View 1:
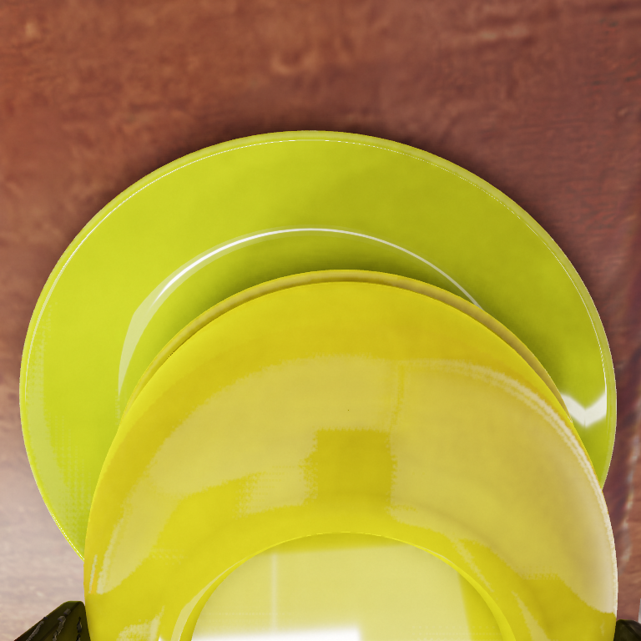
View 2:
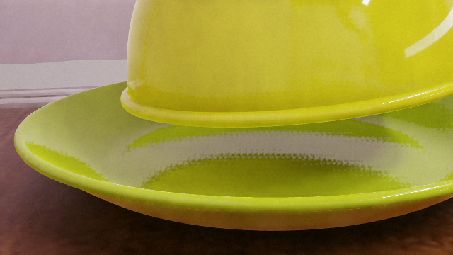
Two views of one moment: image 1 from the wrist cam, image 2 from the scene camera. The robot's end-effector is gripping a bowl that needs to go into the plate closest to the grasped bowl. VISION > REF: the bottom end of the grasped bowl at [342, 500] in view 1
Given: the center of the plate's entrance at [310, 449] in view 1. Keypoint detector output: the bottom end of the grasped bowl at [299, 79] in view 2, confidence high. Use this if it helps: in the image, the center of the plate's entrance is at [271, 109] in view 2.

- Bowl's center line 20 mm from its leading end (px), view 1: [343, 555]
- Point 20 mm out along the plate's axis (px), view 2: [270, 46]
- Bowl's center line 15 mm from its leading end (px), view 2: [294, 33]
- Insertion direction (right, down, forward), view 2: [0.03, 0.97, 0.26]
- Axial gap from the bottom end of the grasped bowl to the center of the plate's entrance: 7.7 mm
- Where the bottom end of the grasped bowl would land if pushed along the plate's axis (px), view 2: [298, 102]
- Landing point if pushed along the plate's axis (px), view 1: [342, 481]

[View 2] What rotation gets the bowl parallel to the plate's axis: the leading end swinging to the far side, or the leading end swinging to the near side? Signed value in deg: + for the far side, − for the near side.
0

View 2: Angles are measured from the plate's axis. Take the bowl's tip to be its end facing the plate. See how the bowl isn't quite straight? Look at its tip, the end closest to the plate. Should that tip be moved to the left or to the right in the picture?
Left

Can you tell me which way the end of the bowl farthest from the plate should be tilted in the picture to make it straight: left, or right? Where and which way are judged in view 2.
Right

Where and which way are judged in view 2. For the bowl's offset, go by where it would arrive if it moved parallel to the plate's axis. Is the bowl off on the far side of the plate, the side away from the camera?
Yes

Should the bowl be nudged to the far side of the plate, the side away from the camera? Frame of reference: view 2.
No
